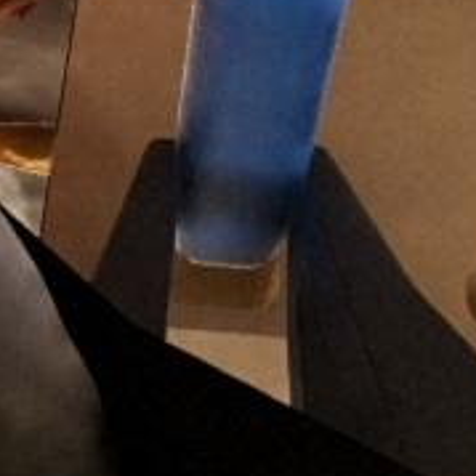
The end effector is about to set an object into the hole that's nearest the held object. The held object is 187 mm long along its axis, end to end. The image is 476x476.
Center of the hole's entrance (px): (217, 270)
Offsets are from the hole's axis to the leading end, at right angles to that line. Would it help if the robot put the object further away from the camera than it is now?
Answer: Yes
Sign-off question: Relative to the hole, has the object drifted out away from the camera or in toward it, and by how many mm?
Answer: In toward the camera, 1.9 mm
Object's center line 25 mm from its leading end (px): (241, 157)
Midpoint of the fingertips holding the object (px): (233, 174)
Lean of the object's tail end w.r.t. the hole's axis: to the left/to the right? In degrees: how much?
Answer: 1 degree right
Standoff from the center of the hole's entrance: 10.7 mm
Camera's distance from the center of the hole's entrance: 17.7 cm
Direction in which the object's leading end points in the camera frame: [-0.10, 0.49, 0.86]
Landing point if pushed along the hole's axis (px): (218, 282)
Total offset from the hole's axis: 1.9 mm
